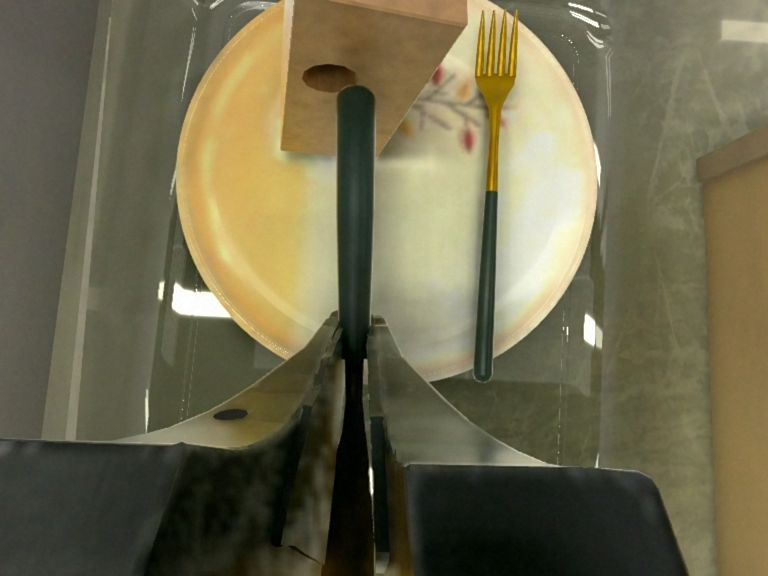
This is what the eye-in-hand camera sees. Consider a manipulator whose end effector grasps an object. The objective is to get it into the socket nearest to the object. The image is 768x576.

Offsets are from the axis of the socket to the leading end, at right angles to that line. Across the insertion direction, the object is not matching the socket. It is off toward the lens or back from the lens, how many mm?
Toward the lens, 2.1 mm.
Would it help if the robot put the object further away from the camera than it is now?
Yes
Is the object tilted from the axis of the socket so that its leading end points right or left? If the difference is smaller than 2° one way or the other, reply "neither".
neither
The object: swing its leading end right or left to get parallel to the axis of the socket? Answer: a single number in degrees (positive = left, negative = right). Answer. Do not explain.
1
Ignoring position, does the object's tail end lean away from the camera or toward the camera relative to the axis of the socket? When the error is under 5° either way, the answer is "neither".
neither
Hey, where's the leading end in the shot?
[356, 89]
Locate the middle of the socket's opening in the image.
[330, 79]
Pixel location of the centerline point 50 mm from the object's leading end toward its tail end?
[354, 233]
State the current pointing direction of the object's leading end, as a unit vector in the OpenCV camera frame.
[0.00, -0.99, 0.14]
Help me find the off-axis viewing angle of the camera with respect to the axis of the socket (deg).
59°
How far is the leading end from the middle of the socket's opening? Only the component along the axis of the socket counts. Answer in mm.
4.6 mm
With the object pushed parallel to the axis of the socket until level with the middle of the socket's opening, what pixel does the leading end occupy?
[356, 76]
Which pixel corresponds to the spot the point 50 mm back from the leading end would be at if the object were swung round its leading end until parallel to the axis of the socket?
[357, 235]
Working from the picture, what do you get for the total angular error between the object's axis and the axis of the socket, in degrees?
4°
